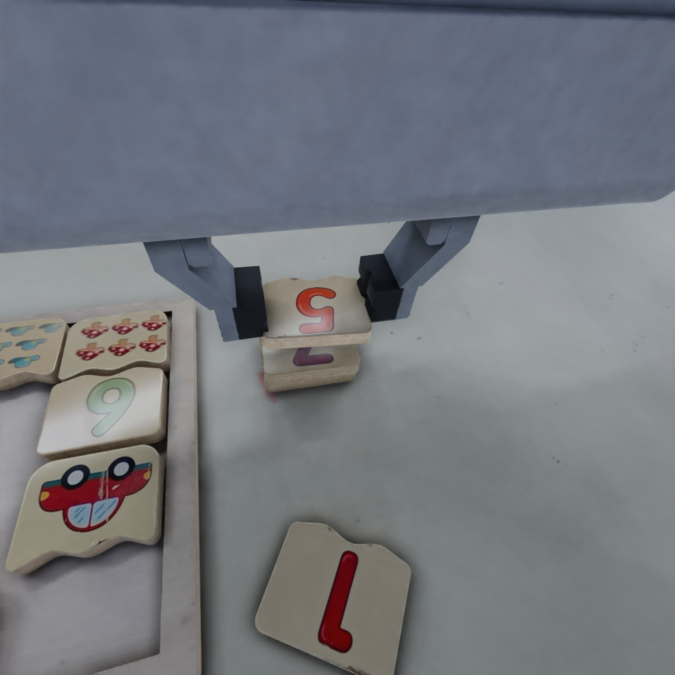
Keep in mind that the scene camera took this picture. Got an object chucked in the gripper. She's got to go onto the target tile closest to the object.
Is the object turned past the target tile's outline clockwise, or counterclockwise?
clockwise
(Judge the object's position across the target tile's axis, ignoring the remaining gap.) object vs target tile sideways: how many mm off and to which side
2.4 mm, right
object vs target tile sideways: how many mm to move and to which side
2.4 mm, left
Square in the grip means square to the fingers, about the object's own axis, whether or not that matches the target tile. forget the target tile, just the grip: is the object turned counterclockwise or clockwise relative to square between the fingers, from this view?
clockwise
